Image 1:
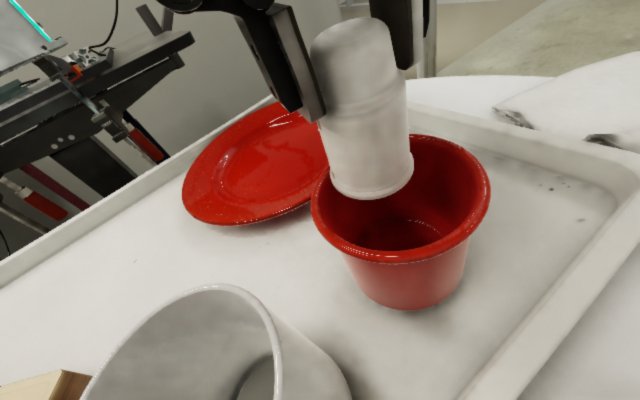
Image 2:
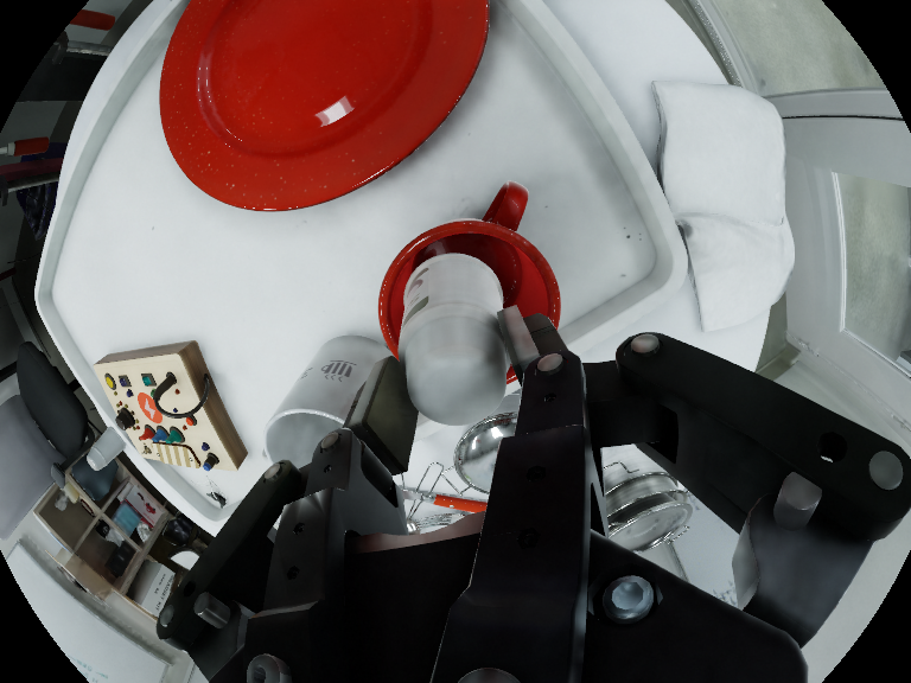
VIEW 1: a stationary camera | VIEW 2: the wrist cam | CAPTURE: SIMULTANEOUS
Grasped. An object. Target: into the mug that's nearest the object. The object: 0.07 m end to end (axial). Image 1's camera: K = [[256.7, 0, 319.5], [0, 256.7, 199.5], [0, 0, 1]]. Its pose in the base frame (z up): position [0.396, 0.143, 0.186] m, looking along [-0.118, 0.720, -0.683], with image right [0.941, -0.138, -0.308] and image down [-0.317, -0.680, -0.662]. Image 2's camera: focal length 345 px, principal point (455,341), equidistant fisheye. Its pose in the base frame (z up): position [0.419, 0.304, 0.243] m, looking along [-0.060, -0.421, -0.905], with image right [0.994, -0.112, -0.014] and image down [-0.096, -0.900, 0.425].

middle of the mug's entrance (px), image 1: (390,184)
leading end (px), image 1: (370,168)
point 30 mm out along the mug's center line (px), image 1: (382,138)
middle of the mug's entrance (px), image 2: (470,316)
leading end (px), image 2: (453,299)
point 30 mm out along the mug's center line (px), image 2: (472,342)
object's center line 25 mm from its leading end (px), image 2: (454,324)
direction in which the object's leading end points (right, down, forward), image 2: [-0.02, -0.50, 0.87]
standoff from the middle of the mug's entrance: 5.5 mm
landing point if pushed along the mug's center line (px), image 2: (453,296)
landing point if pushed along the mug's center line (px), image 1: (372,175)

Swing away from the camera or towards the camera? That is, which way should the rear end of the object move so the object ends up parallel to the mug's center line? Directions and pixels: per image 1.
away

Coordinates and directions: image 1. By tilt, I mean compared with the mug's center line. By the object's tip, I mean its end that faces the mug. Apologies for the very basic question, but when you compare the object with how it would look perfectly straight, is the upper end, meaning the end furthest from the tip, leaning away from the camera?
No

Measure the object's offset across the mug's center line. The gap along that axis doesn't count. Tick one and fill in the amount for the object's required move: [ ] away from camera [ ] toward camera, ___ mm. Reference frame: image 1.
Toward camera, 9.7 mm

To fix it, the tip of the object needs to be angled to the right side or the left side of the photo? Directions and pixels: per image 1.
It needs to be angled to the right side.

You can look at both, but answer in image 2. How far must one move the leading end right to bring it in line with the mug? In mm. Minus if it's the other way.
+7.8
